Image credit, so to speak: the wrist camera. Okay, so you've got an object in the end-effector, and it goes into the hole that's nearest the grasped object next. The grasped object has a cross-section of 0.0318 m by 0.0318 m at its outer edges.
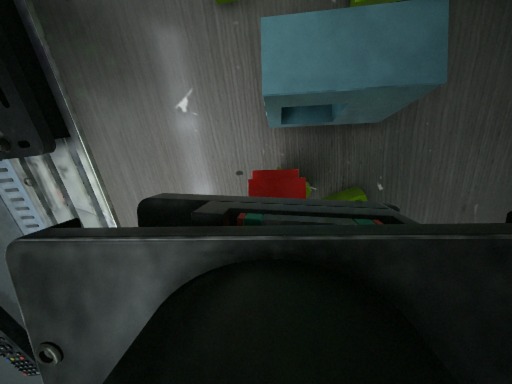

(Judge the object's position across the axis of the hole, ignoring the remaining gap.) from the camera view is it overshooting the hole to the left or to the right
to the left
